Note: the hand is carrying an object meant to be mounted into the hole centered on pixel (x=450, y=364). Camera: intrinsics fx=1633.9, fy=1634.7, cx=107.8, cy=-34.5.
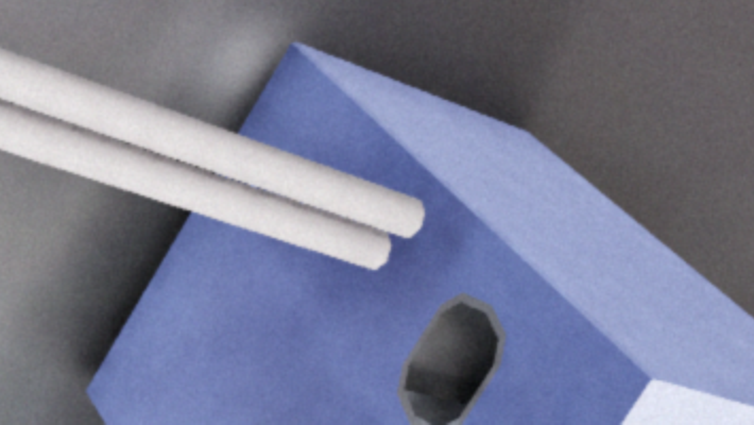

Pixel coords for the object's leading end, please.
[398, 235]
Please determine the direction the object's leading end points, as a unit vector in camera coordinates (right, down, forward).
[0.80, 0.33, 0.49]
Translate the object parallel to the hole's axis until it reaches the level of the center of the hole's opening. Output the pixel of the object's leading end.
[461, 255]
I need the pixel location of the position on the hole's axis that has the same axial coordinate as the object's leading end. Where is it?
[385, 348]
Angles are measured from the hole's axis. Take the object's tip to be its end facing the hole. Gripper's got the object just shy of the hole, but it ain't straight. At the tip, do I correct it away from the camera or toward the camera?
Away
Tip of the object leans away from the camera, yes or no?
No
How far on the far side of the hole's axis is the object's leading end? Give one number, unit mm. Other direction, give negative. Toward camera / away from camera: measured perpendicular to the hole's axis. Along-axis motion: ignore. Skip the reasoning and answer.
1.5
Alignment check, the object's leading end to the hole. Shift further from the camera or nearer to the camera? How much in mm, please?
Nearer, 1.5 mm
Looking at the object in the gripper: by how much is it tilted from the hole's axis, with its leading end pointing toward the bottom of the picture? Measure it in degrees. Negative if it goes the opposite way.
1
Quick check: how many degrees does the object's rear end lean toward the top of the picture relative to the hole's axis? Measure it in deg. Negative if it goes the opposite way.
1
